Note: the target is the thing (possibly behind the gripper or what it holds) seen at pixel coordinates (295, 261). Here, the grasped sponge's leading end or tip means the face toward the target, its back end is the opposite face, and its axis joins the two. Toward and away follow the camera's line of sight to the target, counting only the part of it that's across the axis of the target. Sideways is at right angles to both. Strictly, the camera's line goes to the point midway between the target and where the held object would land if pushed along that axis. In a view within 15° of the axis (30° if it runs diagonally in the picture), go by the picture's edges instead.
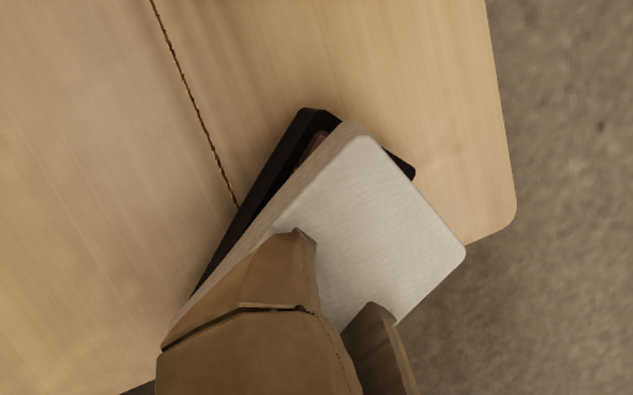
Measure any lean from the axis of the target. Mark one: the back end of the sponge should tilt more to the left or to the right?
right

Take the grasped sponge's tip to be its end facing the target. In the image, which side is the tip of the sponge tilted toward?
Right

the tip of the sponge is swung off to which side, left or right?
right

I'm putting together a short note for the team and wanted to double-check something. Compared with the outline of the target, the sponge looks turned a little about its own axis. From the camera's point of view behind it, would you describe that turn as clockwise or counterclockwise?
Clockwise

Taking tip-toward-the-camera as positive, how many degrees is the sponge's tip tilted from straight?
8.6 degrees

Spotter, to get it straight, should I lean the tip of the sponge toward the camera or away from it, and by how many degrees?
Away from the camera, 8.6°

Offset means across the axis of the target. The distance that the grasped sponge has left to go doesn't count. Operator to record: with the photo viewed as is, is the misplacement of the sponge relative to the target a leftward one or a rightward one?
Rightward

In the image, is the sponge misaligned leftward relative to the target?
No
